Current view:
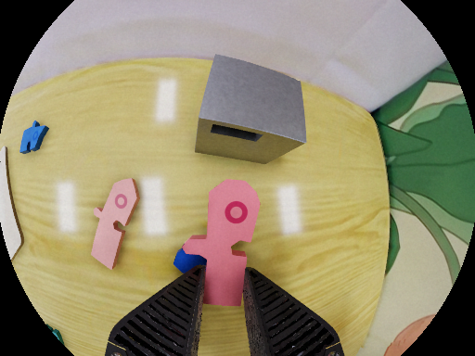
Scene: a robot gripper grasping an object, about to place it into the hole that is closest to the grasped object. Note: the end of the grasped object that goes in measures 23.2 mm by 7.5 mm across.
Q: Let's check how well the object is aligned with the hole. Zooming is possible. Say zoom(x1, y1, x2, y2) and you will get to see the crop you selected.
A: zoom(80, 66, 370, 356)
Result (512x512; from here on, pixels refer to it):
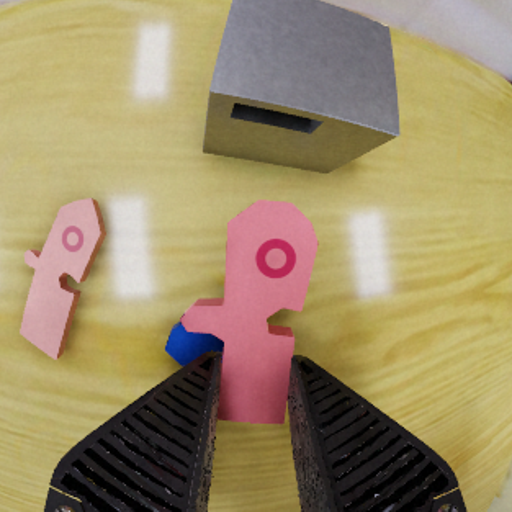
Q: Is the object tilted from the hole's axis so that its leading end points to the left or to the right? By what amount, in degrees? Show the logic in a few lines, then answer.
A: Leading end at (275, 201)
50 mm back along its center line: (254, 375)
If it were straight, that would be at (258, 384)
The difference has a component of 4.5 px to the left
At about 3.64 px/mm, that's 4.5 / 3.64 = 1.2 mm
Its tail end leans asin(1.2 / 50) = 1° that way, so its leading end points to the right
Final answer: 1 degree right
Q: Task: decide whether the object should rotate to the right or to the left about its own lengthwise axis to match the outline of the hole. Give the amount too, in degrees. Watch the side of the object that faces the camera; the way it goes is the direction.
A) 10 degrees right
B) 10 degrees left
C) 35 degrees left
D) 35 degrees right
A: A
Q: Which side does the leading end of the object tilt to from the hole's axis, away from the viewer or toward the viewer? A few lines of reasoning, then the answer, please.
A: Leading end at (275, 201)
50 mm back along its center line: (254, 375)
If it were straight, that would be at (258, 384)
The difference has a component of 7.7 px away from the viewer
At about 1.45 px/mm, that's 7.7 / 1.45 = 5.3 mm
Its tail end leans asin(5.3 / 50) = 6° that way, so its leading end points toward the viewer
Final answer: Toward
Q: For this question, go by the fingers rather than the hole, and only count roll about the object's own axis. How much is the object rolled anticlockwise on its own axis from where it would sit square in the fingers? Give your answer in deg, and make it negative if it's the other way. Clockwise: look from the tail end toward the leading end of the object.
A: 1
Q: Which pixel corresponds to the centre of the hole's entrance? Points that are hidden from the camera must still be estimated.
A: (275, 119)
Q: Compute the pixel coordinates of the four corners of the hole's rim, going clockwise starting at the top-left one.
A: (234, 102), (323, 121), (310, 133), (229, 117)
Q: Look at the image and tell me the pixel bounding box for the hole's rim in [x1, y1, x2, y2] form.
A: [229, 102, 323, 133]
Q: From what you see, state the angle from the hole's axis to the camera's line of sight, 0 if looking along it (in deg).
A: 64
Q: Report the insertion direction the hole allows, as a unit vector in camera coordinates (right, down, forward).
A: [0.09, -0.98, 0.18]
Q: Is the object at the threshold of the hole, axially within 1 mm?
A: No
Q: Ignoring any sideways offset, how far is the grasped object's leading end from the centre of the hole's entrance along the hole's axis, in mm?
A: 24.0 mm
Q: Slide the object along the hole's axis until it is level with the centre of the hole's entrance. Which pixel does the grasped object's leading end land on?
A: (283, 118)
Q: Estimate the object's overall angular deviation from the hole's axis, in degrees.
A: 6
